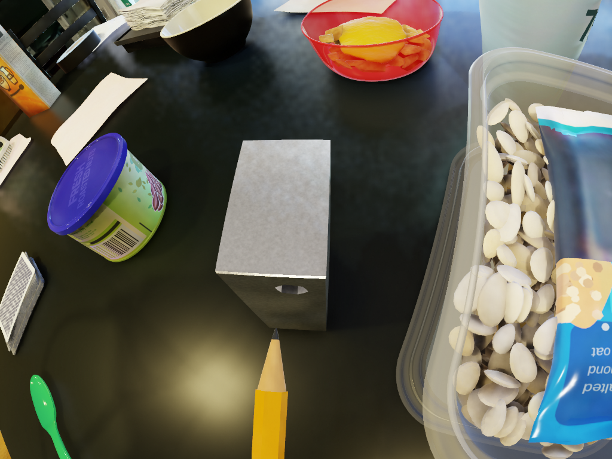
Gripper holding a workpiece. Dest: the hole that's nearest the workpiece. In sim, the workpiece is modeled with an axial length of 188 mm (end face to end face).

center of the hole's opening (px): [291, 289]
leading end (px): [276, 328]
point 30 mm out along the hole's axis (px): [283, 391]
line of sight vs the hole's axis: 74 degrees
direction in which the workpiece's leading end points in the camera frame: [0.05, -0.91, 0.41]
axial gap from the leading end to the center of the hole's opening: 1.4 cm
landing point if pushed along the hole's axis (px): [280, 277]

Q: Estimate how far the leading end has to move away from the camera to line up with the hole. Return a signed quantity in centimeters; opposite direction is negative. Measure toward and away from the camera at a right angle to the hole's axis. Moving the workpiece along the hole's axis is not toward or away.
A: 1.0

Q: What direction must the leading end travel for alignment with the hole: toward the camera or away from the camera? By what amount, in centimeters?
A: away, 1.0 cm

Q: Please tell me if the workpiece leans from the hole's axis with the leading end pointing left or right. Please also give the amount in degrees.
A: left, 1 degree
